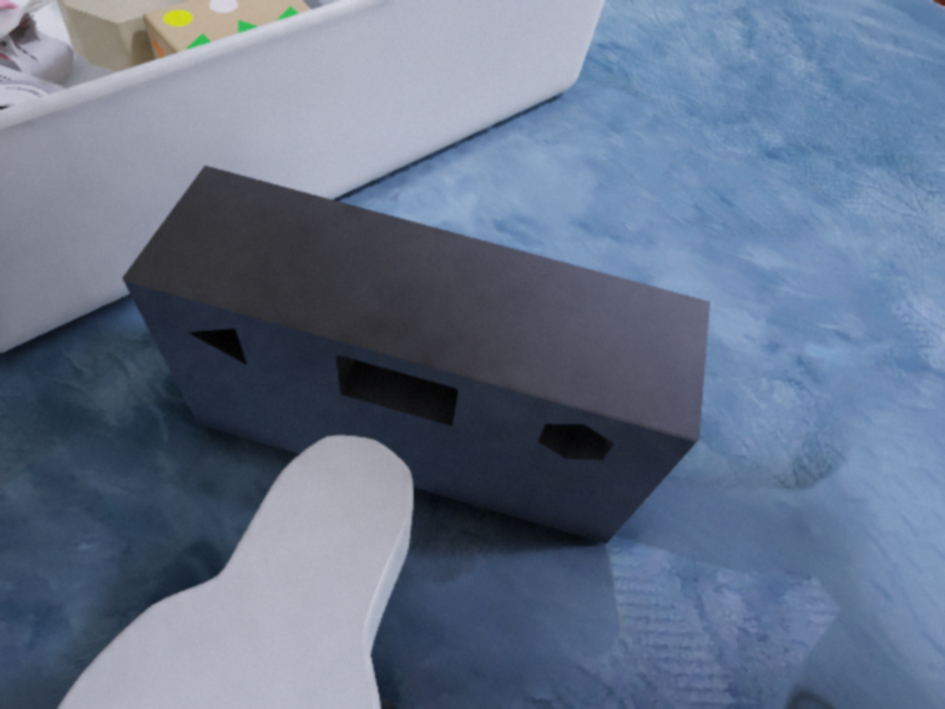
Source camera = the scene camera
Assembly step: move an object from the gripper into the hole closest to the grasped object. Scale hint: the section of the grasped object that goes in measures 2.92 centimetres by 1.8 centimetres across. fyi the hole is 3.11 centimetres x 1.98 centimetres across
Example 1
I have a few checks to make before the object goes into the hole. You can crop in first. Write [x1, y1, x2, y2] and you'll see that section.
[60, 159, 610, 709]
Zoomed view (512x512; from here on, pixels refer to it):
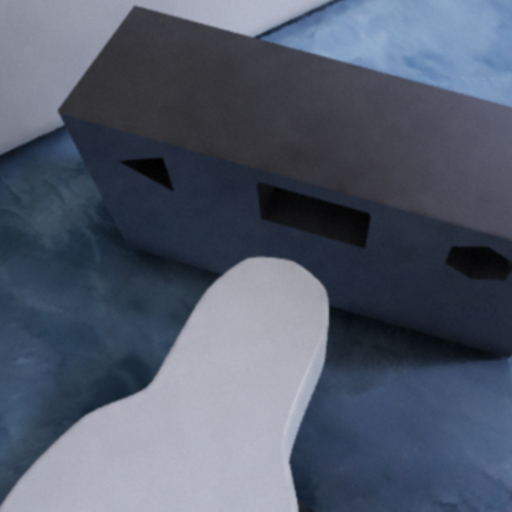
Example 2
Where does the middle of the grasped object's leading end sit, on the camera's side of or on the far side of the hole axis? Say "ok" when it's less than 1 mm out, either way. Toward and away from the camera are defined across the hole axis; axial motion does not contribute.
camera's side
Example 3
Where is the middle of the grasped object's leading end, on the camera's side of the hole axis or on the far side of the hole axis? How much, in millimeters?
camera's side, 8.1 mm
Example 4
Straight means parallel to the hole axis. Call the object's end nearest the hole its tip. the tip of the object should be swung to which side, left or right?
left
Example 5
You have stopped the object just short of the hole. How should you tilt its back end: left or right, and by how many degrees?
Right, 6°
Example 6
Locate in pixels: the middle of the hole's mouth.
[313, 216]
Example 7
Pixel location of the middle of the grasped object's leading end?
[292, 277]
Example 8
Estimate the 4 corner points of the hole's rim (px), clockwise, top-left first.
[256, 181], [371, 213], [365, 248], [260, 218]
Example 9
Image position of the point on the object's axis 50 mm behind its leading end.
[184, 488]
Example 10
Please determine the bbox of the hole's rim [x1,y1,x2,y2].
[256, 181, 371, 248]
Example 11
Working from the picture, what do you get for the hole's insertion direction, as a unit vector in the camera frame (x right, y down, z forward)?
[0.25, -0.80, 0.55]
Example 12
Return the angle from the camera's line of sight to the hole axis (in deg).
62°
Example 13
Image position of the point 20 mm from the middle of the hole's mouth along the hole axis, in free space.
[288, 281]
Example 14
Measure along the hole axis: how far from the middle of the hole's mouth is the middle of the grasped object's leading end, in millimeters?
21.8 mm
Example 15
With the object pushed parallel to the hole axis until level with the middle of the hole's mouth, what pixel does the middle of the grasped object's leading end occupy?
[320, 203]
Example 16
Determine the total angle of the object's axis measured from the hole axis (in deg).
6°
